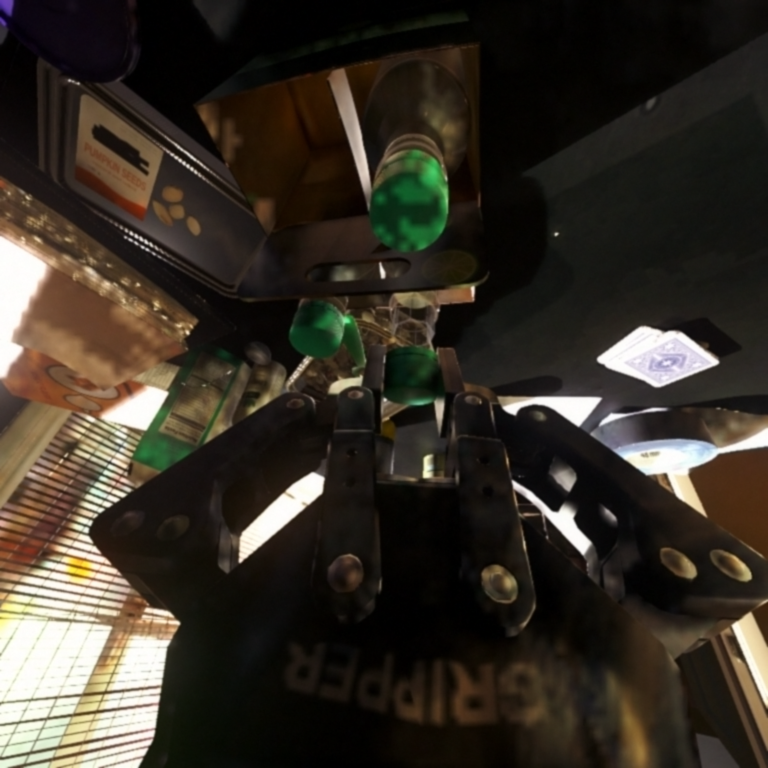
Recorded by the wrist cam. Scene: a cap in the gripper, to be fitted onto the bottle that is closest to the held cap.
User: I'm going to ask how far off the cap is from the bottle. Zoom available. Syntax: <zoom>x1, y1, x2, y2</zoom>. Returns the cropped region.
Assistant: <zoom>340, 310, 480, 450</zoom>
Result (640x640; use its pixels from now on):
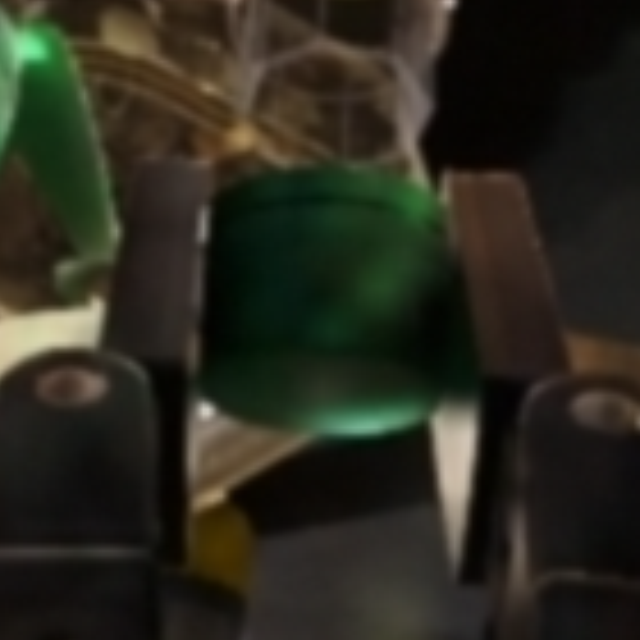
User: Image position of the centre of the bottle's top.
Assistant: (330, 111)
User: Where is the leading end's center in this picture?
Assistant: (326, 227)
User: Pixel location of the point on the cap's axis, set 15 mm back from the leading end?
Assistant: (322, 370)
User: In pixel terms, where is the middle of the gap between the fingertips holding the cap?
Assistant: (322, 251)
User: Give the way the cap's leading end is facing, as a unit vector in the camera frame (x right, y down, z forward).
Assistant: [0.06, -0.92, 0.38]
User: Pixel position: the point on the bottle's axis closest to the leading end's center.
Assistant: (323, 227)
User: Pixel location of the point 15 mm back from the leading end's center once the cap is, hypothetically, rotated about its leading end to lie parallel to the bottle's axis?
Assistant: (319, 355)
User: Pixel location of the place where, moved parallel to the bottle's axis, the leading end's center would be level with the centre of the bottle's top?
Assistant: (333, 111)
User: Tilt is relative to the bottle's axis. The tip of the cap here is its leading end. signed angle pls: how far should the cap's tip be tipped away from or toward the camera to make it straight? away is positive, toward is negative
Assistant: +12°
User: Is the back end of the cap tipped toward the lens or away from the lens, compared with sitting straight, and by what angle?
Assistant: Away from the lens, 12°
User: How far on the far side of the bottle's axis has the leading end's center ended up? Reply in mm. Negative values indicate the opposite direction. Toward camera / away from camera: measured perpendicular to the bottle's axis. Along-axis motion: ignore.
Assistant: 0
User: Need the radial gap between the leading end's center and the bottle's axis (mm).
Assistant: 0 mm
